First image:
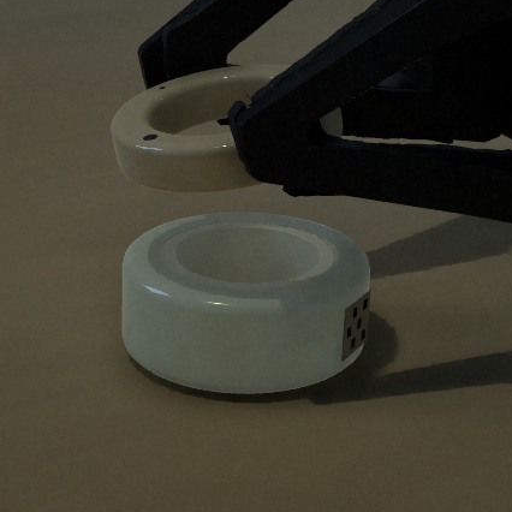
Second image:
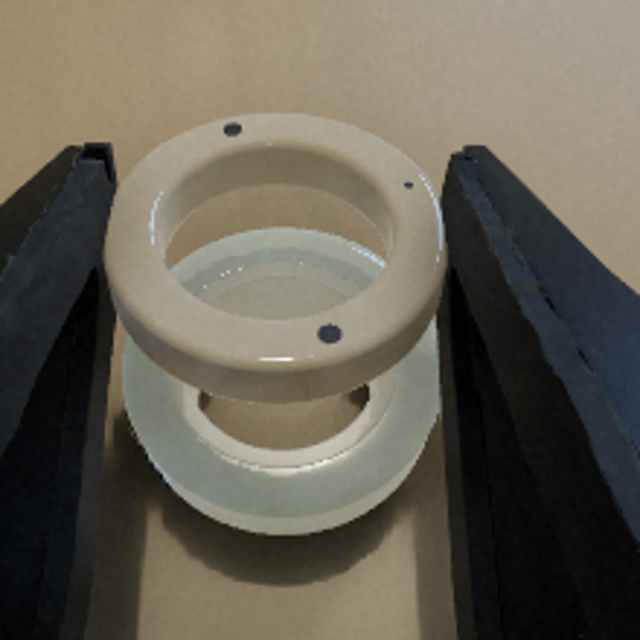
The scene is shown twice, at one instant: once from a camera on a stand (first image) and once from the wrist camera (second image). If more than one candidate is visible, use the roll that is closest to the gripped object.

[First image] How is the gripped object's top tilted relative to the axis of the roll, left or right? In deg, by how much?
left, 11.1°

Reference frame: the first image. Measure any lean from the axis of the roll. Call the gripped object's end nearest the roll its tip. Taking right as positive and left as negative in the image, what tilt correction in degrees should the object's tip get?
-11.1°

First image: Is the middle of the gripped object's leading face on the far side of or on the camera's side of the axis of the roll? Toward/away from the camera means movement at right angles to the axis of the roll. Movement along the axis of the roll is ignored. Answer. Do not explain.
camera's side

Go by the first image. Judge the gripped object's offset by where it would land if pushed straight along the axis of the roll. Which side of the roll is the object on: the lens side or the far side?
the lens side

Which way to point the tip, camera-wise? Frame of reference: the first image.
Toward the camera.

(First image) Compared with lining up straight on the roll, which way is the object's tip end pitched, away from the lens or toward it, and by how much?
Away from the lens, 4.2°
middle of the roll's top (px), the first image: [248, 253]
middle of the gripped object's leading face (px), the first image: [232, 146]
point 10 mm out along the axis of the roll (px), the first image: [250, 201]
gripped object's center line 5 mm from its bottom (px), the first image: [227, 120]
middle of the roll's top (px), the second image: [282, 360]
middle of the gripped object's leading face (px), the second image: [276, 267]
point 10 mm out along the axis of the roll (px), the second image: [280, 332]
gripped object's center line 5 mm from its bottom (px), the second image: [275, 240]
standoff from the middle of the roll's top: 20.7 mm
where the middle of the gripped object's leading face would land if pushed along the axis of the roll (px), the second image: [280, 334]
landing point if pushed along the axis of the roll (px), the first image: [228, 256]

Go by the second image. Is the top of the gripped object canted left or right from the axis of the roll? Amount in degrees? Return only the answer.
right, 1.4°

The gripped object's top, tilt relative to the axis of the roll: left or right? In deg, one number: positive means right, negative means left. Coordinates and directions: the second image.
1.4
